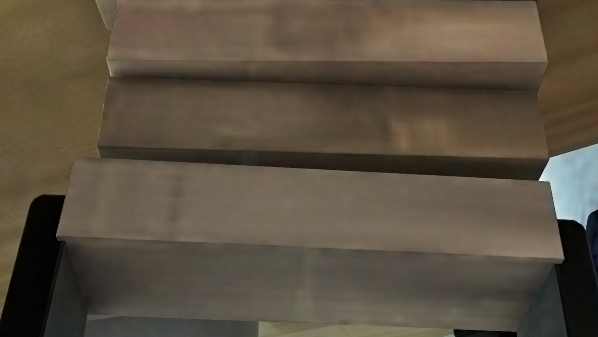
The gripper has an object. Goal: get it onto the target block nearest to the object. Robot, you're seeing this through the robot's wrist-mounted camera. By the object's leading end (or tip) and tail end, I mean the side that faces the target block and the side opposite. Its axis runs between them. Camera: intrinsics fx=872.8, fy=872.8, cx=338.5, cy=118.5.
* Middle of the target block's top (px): (322, 191)
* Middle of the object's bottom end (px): (311, 211)
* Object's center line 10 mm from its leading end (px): (310, 263)
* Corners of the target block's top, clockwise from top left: (94, 145), (552, 158), (515, 230), (113, 221)
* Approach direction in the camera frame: [-0.02, -0.81, 0.58]
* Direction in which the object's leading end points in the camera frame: [0.00, -0.77, 0.64]
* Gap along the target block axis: 6.3 mm
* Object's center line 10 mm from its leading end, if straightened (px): (312, 265)
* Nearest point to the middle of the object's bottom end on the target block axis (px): (323, 222)
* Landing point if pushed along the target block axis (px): (311, 179)
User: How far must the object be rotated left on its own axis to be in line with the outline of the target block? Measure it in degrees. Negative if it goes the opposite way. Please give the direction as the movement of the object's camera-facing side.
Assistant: 0.5
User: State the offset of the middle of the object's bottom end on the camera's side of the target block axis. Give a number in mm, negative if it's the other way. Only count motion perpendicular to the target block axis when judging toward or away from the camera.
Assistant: 4.0
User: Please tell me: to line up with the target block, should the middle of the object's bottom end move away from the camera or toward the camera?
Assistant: Away
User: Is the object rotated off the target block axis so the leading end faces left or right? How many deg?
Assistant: Right, 1.1°
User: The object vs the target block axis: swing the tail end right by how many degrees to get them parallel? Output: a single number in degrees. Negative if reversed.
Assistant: 1.1
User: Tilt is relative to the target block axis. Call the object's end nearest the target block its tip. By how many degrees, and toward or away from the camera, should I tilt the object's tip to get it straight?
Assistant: 4.2 degrees, toward the camera.
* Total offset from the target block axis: 4.4 mm
